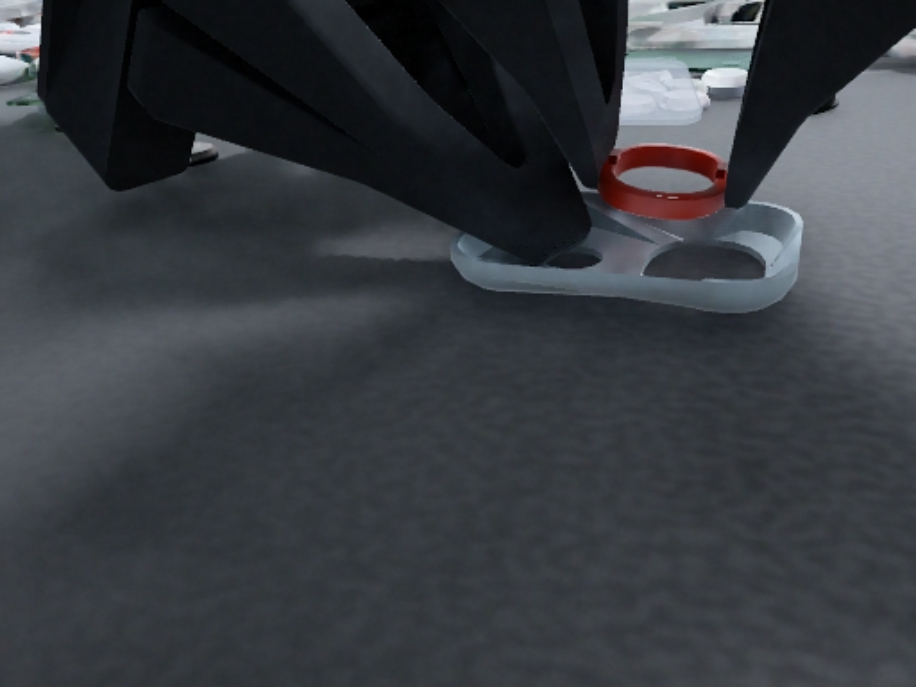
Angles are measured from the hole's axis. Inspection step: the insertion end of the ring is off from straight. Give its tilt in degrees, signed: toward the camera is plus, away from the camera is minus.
-2°

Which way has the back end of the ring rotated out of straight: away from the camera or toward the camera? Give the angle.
Toward the camera, 2°

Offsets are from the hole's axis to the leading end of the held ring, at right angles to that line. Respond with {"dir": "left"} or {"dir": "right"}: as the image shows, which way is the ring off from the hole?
{"dir": "right"}

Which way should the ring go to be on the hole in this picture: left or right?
left

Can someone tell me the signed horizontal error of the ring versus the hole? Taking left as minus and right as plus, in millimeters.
+5.8 mm

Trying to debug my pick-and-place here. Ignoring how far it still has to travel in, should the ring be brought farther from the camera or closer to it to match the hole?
Closer

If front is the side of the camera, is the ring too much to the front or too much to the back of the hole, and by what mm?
Too much to the back, 14.2 mm.

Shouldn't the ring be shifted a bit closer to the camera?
Yes

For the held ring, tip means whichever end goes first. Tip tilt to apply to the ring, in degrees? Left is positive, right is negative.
-5°

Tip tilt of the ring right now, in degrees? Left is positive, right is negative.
+5°
